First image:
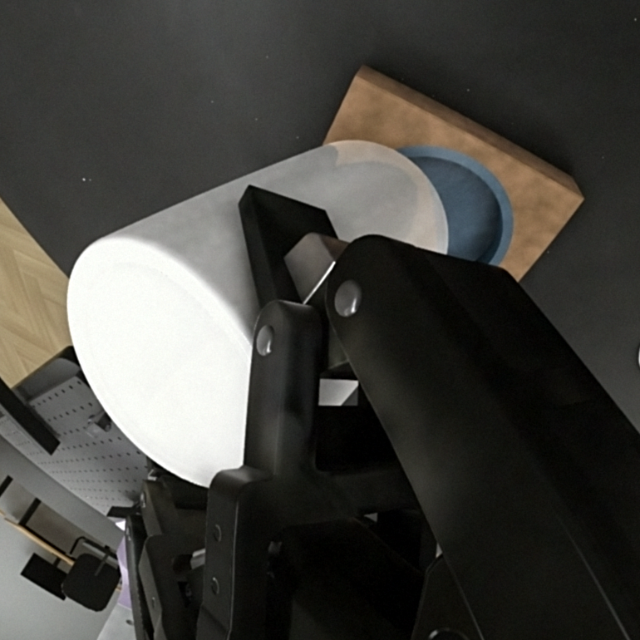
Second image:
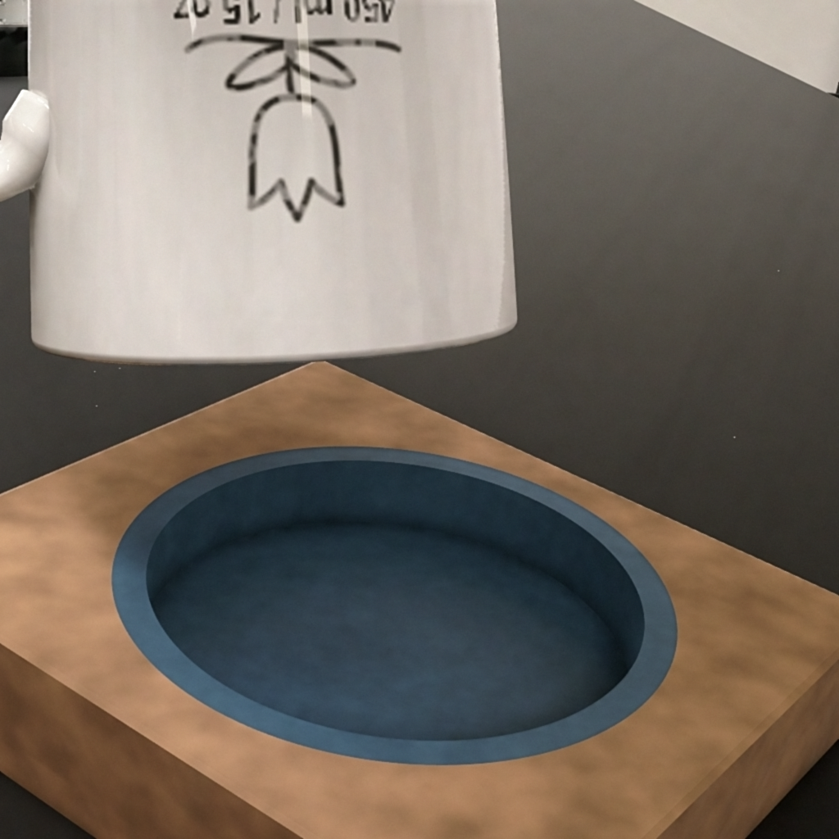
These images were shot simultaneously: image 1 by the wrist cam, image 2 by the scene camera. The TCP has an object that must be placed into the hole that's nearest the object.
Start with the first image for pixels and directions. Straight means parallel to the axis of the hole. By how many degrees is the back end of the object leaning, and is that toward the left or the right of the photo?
13°, toward the left.
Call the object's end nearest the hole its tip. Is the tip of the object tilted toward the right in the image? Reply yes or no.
yes
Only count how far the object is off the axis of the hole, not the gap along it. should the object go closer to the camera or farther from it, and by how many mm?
farther from the camera, 15.2 mm
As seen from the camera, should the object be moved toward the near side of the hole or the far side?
far
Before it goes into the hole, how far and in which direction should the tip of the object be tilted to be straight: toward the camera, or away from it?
14° toward the camera
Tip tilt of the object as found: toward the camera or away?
As found, the tip is tilted 14° away from the camera.
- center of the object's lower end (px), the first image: [356, 232]
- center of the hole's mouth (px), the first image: [422, 231]
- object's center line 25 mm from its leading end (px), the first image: [335, 249]
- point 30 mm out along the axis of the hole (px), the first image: [419, 265]
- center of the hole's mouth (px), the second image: [398, 583]
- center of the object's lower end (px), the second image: [277, 333]
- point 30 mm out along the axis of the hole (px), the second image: [419, 431]
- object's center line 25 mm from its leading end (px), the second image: [271, 191]
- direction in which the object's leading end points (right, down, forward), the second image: [0.03, 0.98, 0.17]
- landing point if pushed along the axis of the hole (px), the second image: [262, 498]
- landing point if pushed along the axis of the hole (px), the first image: [367, 197]
